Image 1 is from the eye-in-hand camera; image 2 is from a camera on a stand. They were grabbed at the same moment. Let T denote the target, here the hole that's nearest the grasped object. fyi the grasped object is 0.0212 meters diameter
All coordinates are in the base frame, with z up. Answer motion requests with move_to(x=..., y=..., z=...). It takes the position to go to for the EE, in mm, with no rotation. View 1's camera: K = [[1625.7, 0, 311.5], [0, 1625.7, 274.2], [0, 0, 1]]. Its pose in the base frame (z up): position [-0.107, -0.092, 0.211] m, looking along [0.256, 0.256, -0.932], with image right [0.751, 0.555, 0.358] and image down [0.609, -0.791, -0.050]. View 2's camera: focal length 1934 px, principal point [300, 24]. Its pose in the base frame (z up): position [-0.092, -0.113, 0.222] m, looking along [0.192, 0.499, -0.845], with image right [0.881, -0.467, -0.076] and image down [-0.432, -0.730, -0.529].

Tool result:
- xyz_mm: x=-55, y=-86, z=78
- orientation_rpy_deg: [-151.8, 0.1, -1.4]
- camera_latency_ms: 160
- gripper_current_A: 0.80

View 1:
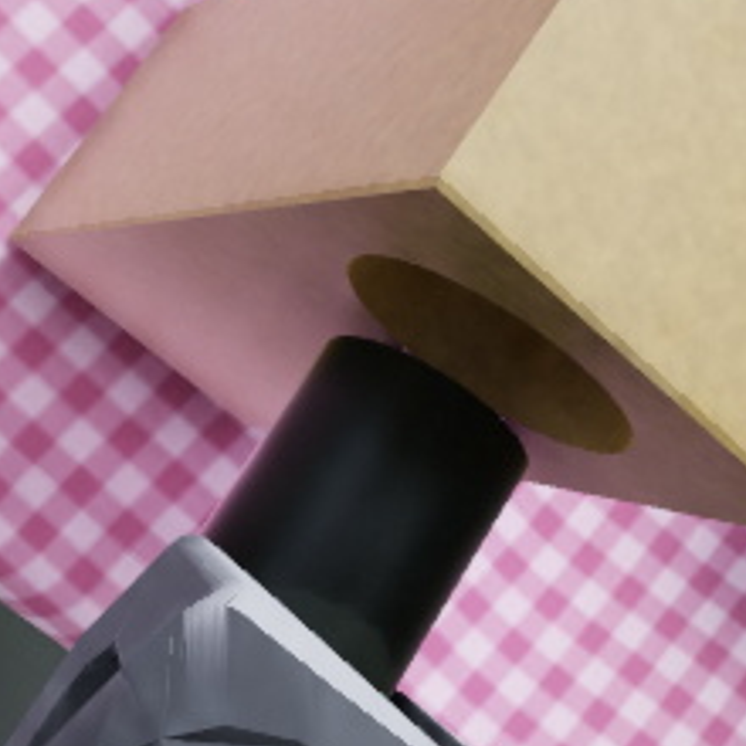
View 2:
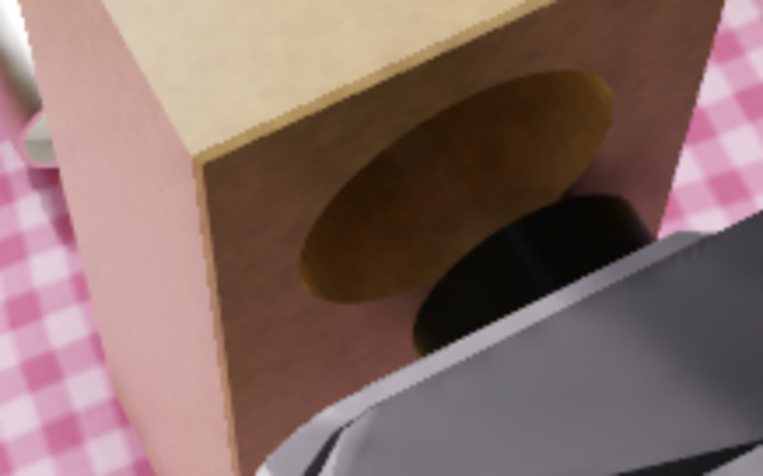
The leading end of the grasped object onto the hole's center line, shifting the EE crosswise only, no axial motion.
move_to(x=-60, y=-86, z=96)
